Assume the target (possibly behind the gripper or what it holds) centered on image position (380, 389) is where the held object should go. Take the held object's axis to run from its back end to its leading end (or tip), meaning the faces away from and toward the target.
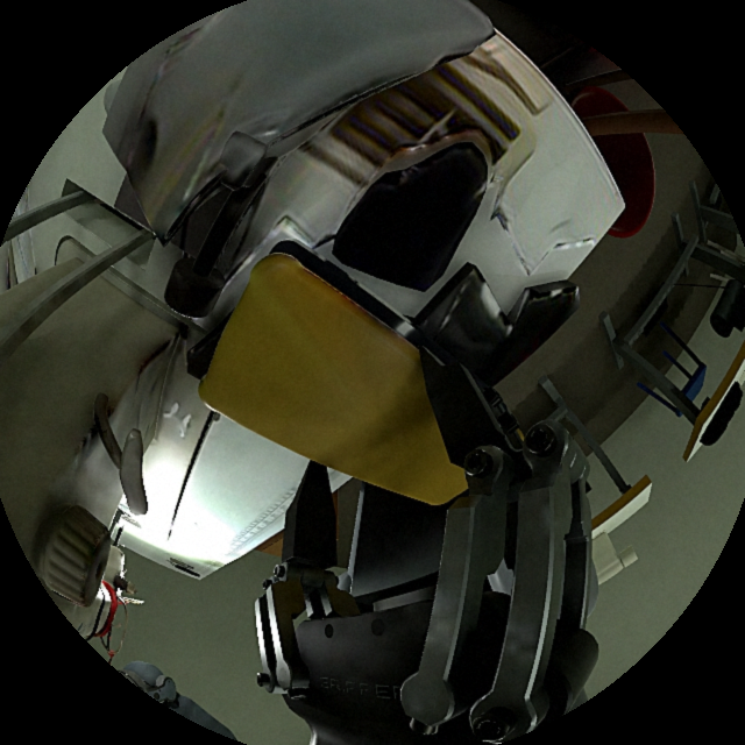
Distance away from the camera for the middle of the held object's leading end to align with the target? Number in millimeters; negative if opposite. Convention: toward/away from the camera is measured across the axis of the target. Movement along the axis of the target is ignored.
-6.9
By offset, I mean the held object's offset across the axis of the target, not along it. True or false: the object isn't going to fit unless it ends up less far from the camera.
True
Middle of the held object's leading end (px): (384, 418)
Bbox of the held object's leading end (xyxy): [199, 241, 524, 496]
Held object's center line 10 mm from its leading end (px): (386, 433)
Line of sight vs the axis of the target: 38 degrees
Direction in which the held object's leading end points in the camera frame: [-0.07, -0.55, 0.83]
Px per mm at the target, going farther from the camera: 1.5
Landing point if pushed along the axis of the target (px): (381, 400)
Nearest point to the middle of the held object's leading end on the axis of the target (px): (384, 408)
